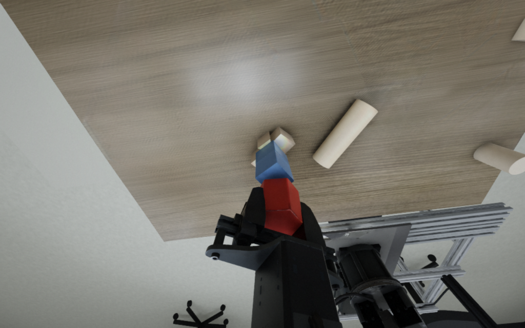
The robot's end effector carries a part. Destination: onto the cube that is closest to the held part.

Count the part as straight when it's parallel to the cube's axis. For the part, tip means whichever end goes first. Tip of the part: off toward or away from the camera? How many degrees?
Toward, 5°

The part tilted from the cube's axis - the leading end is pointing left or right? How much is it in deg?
Right, 6°

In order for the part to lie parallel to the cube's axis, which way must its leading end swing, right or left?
Left

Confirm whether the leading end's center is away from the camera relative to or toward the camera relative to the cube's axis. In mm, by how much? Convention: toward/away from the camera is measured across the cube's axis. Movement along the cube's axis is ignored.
Away, 12.8 mm

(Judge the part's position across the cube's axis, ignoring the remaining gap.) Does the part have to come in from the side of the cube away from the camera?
Yes

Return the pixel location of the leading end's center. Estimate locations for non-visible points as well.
(277, 192)

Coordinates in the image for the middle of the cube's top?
(274, 179)

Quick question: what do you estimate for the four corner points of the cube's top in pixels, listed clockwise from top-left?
(254, 178), (277, 162), (294, 181), (272, 195)

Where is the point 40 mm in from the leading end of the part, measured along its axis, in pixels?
(277, 224)

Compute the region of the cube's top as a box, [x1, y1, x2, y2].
[254, 162, 294, 195]

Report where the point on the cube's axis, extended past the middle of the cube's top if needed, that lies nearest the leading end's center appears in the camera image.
(275, 183)

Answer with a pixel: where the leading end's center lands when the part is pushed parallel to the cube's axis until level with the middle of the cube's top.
(276, 189)

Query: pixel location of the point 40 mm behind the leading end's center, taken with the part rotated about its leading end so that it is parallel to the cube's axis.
(281, 221)
